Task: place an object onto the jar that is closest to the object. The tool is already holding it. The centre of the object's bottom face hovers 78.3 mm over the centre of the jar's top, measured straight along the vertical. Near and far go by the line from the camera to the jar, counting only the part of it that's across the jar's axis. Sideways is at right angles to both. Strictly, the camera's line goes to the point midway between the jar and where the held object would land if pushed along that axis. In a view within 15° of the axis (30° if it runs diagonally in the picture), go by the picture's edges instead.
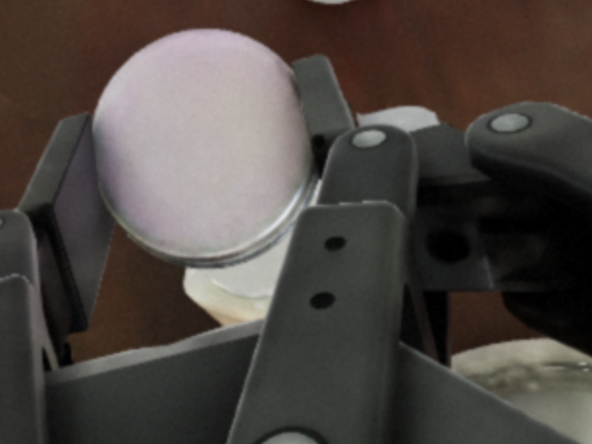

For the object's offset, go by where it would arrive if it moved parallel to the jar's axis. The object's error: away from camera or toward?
Toward the camera.
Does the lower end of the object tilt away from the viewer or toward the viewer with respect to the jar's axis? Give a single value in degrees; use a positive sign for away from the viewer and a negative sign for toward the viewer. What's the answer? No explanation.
6.6
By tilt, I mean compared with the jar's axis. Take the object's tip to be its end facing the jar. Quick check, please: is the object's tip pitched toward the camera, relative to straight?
No
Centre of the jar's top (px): [249, 216]
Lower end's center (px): [208, 148]
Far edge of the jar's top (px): [216, 158]
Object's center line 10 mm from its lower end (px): [199, 136]
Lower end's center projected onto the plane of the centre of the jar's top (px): [262, 242]
